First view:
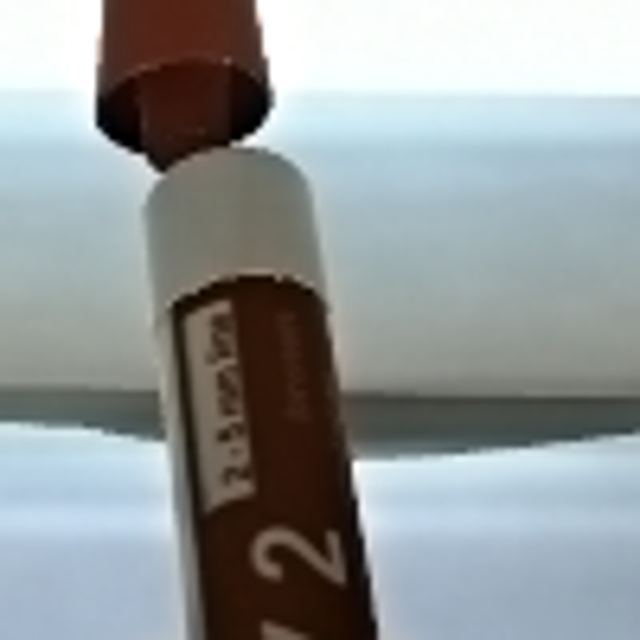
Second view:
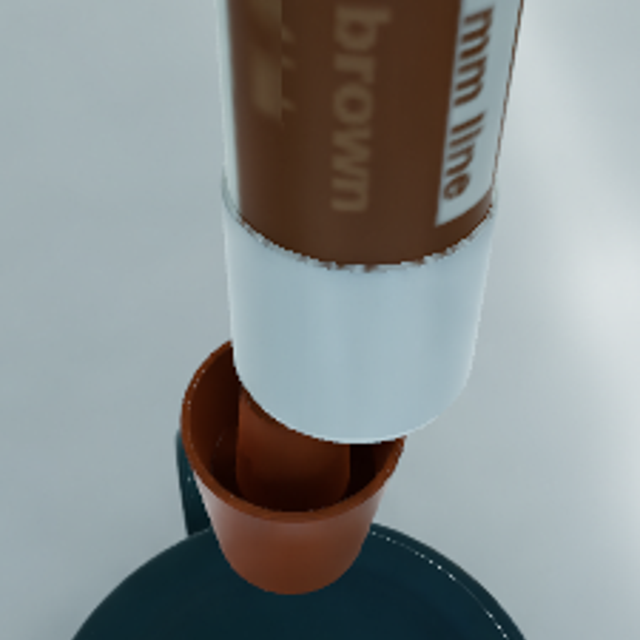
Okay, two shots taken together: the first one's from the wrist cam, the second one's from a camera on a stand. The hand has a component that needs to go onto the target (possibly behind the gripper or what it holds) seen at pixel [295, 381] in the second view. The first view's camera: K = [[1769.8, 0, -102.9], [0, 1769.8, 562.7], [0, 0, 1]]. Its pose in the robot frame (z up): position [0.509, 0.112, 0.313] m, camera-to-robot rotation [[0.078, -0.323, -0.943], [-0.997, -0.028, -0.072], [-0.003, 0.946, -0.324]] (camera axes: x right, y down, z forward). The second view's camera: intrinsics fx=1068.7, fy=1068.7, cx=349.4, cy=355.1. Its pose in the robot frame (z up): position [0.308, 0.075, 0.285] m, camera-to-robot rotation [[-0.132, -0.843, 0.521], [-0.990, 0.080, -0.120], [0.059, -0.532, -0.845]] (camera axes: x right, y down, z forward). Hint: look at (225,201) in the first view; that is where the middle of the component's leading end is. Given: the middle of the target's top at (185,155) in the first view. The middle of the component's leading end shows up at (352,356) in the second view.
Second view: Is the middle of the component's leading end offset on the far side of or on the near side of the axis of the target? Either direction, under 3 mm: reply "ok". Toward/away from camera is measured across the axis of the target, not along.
ok

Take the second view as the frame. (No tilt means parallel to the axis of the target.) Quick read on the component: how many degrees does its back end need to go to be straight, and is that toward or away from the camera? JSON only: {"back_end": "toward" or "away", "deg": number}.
{"back_end": "toward", "deg": 11}

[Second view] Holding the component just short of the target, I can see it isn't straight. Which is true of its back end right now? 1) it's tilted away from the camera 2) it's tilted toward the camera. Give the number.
1

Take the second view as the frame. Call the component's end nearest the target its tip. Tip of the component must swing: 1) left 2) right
1
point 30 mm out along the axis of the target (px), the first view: (200,419)
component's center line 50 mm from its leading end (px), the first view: (283,625)
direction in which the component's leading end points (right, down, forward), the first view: [-0.01, -0.87, 0.50]
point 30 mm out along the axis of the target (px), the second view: (303,103)
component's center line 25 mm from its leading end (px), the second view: (367,61)
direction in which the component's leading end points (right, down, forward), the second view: [-0.03, 0.68, 0.73]
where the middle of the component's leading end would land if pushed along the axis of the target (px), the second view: (348,388)
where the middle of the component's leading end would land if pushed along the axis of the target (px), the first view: (222,162)
